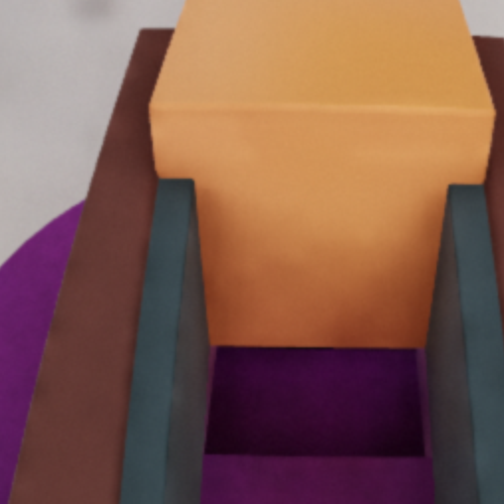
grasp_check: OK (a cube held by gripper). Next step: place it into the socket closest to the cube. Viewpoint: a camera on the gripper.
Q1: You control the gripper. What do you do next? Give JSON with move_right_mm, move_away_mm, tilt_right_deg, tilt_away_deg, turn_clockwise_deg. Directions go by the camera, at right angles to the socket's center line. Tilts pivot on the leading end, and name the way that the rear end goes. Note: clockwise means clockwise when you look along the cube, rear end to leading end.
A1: {"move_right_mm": -0.1, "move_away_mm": -0.1, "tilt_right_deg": 0, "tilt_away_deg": 0, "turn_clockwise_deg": 0}
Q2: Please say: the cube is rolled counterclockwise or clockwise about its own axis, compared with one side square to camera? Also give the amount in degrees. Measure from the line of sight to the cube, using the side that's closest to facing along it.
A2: Counterclockwise, 0.5°
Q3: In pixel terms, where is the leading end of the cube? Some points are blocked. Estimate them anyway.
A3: x=317, y=252
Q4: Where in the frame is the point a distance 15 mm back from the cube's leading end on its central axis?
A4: x=320, y=136
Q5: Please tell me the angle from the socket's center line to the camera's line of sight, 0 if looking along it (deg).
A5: 43.2°
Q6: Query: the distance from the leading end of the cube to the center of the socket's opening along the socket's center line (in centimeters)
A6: 1.59 cm
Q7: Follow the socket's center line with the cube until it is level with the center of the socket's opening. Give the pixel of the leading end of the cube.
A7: x=316, y=351
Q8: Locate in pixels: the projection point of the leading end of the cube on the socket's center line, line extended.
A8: x=317, y=252
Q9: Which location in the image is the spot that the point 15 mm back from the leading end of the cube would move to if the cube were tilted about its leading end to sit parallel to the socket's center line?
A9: x=319, y=137
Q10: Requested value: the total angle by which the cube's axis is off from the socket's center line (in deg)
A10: 0.4°
